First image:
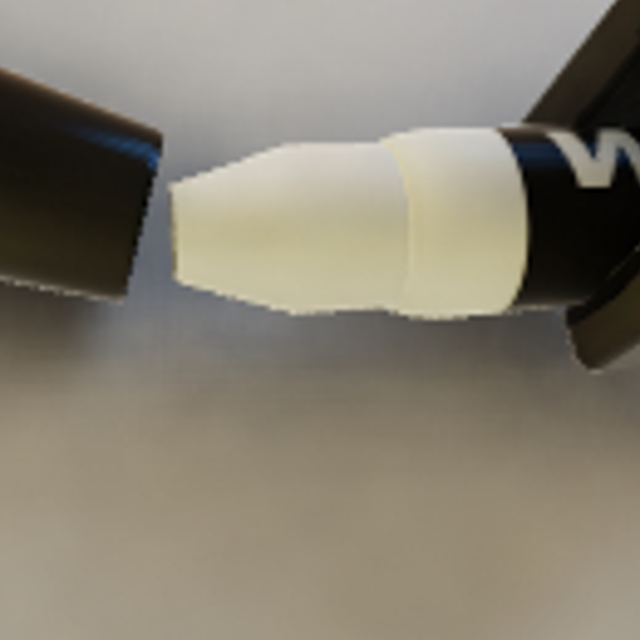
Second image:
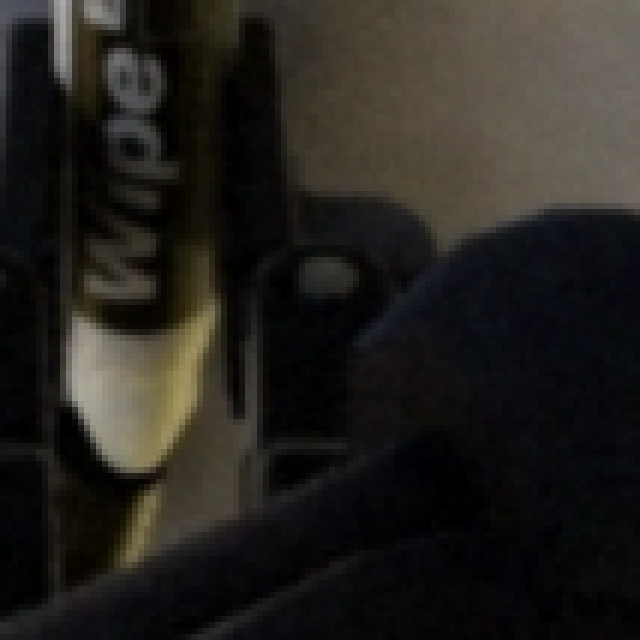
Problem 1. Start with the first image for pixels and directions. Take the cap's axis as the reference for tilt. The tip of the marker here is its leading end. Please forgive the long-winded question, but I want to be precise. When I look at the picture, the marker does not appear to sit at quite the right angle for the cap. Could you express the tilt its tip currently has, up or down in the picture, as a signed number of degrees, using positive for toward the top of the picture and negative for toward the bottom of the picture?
-16°

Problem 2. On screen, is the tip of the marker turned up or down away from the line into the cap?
down

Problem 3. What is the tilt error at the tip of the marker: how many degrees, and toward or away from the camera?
3° toward the camera

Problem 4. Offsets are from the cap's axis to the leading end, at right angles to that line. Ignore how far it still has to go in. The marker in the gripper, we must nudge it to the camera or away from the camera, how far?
Away from the camera, 3 mm.

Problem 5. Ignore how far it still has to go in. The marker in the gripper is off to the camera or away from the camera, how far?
To the camera, 3 mm.

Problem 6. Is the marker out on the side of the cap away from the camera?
No
